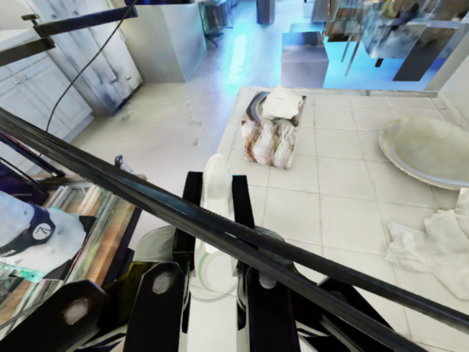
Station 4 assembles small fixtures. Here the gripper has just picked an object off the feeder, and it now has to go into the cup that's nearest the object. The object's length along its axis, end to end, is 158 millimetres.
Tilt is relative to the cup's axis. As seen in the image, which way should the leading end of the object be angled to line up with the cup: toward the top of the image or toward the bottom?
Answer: bottom

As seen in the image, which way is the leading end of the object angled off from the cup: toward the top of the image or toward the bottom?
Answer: top

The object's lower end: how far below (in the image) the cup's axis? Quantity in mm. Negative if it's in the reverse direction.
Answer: 5.6

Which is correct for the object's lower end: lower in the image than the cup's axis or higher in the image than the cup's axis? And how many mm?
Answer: 5.6 mm lower

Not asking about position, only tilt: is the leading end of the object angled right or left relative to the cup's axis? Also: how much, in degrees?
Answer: 12 degrees left

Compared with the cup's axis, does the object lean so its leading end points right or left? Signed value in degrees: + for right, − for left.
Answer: -12

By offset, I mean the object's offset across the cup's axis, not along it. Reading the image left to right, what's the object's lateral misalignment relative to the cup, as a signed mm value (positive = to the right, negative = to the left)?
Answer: +10.6 mm

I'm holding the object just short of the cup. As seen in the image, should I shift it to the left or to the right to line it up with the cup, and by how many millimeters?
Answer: To the left, 10.6 mm
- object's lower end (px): (210, 252)
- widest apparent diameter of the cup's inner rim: 76 px
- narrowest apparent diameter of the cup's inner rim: 66 px
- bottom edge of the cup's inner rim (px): (207, 299)
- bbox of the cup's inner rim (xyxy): [176, 225, 244, 299]

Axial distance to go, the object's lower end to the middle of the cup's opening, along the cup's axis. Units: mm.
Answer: Can't tell exactly from this far: probably 34 to 61 mm. A closer look would help.
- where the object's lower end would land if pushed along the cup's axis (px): (218, 262)
